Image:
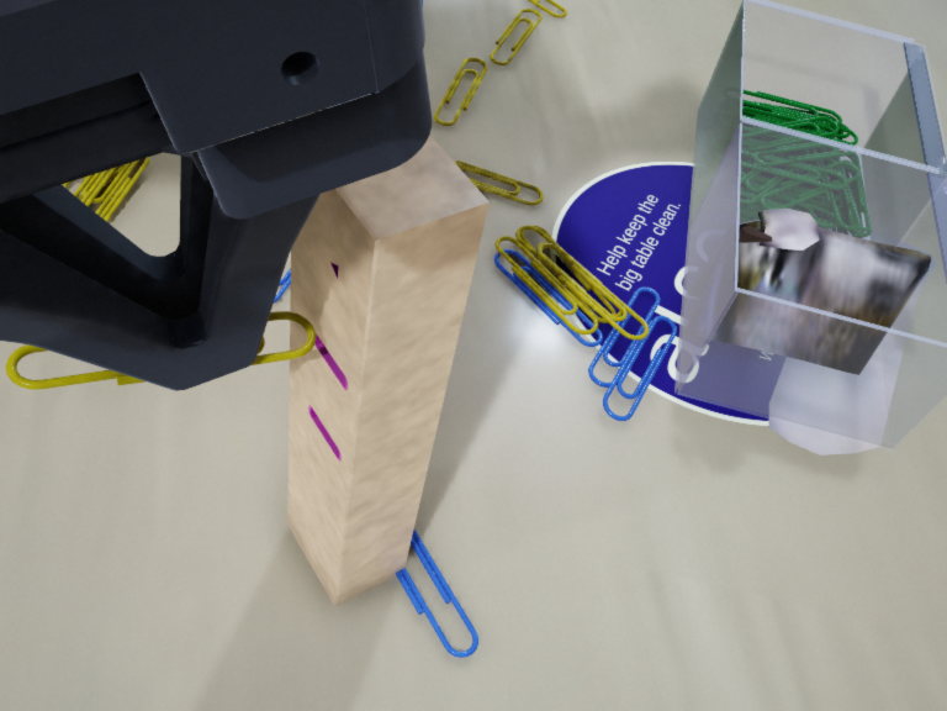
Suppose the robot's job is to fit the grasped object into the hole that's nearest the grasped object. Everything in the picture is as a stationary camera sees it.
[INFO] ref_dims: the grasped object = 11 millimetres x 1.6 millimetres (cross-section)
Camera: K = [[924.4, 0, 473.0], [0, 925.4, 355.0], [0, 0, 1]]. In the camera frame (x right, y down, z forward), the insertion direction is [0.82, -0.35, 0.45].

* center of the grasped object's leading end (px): (314,330)
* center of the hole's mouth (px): (329,359)
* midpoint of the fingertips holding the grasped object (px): (207,347)
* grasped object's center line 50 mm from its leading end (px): (9,373)
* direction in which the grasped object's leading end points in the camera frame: [0.88, -0.15, 0.45]
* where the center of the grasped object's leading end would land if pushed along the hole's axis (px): (324,327)
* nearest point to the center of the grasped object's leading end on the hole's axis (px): (320,363)
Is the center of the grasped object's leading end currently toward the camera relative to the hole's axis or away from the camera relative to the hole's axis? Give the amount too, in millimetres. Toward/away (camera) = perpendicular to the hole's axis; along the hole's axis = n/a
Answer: toward, 4.0 mm
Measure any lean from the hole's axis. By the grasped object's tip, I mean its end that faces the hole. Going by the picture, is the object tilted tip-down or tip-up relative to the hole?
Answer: tip-down
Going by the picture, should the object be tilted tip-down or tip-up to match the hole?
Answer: tip-up
